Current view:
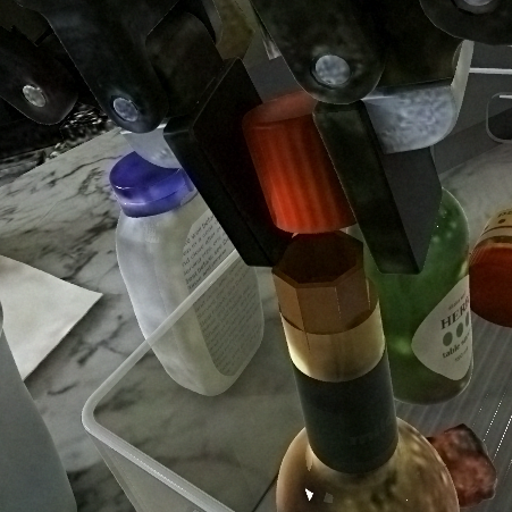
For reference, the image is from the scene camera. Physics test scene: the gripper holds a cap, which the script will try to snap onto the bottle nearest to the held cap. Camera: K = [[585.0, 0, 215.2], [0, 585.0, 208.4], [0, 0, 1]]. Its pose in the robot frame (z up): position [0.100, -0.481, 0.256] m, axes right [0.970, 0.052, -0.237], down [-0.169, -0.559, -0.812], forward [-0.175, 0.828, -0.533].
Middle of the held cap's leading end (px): (330, 206)
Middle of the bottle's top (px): (317, 257)
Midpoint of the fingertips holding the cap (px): (343, 233)
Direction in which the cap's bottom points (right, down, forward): [0.29, 0.90, 0.32]
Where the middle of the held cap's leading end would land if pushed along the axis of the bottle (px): (336, 245)
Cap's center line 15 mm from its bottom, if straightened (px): (318, 137)
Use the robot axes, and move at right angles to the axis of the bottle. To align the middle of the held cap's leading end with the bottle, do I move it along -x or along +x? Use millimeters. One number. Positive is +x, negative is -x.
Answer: -4.0
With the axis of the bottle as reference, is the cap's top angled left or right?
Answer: Left
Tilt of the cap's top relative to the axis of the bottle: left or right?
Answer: Left
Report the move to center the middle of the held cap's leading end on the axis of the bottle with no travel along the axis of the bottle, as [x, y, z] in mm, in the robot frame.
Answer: [-4.0, -2.8, 0.0]
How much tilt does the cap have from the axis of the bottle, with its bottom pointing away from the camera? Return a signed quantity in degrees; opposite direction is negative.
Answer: -13.0
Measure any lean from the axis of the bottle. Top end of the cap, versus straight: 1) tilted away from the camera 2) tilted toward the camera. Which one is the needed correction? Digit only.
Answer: 2
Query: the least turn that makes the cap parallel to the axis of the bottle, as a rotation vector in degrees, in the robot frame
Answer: [13, 4, 0]
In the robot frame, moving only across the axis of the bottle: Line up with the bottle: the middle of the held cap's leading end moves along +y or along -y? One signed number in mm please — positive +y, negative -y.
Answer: -2.8
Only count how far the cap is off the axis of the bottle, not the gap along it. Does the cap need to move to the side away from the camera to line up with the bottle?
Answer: No
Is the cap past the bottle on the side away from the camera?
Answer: Yes
